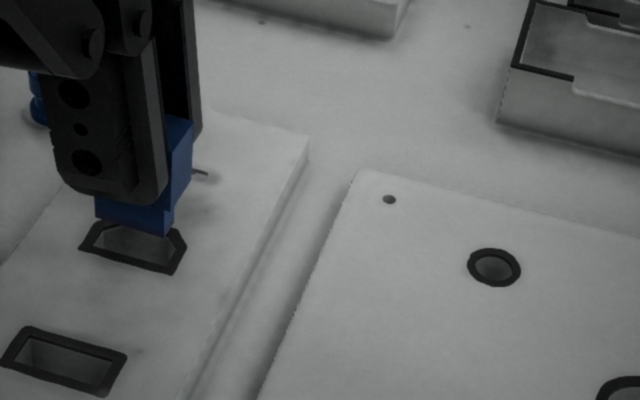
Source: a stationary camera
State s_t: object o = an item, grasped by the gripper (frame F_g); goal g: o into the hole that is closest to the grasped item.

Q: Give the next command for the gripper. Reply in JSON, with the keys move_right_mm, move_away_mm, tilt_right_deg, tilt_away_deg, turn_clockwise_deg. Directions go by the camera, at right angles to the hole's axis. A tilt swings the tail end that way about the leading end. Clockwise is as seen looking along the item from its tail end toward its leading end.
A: {"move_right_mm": 0.1, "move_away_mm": 0.3, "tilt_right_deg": -2, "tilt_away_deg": 0, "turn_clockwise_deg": 0}

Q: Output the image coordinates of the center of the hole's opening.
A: (138, 242)

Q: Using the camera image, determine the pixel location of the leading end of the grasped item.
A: (136, 217)

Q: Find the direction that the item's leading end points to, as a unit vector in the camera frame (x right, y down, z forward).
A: [-0.11, 0.75, 0.66]

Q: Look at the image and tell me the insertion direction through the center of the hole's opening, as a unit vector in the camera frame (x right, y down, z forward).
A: [-0.08, 0.74, 0.66]

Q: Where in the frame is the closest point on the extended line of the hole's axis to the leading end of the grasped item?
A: (137, 216)

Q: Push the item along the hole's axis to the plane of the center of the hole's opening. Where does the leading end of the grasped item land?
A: (137, 242)
